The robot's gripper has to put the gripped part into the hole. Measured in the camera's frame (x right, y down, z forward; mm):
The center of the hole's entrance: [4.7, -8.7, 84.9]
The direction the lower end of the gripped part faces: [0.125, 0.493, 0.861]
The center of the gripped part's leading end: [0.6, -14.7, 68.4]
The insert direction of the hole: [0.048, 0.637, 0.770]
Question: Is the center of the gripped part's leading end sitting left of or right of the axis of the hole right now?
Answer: Left
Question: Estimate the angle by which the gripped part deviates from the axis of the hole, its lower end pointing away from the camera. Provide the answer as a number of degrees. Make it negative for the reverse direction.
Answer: 10
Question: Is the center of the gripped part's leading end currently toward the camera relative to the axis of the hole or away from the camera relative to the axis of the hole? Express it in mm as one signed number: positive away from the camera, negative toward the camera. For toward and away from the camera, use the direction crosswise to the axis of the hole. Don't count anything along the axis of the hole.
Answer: -5.9
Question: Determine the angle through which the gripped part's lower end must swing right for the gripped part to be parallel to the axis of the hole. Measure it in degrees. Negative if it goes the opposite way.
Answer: -4
